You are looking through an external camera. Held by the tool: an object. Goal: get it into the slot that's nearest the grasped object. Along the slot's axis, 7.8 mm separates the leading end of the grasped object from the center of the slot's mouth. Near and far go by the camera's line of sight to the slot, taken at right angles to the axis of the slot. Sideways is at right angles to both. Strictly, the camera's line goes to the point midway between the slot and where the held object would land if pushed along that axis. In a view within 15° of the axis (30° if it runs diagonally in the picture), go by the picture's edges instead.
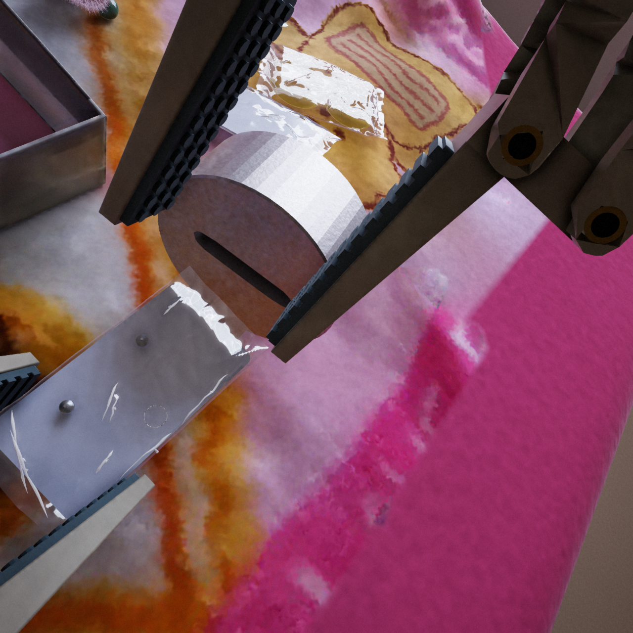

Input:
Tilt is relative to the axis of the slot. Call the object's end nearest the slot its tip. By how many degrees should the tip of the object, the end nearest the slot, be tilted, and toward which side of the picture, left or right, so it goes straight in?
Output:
10° to the left
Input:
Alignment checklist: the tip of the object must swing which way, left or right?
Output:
left
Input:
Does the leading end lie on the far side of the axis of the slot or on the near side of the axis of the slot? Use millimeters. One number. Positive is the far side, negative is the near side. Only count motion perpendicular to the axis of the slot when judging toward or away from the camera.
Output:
10.3
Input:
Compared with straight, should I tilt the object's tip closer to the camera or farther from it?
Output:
Farther from the camera.
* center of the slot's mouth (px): (243, 270)
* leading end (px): (229, 306)
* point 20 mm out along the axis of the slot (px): (207, 312)
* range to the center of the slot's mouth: 15.6 cm
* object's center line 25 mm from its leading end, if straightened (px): (183, 361)
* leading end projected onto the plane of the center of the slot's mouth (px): (241, 291)
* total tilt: 16°
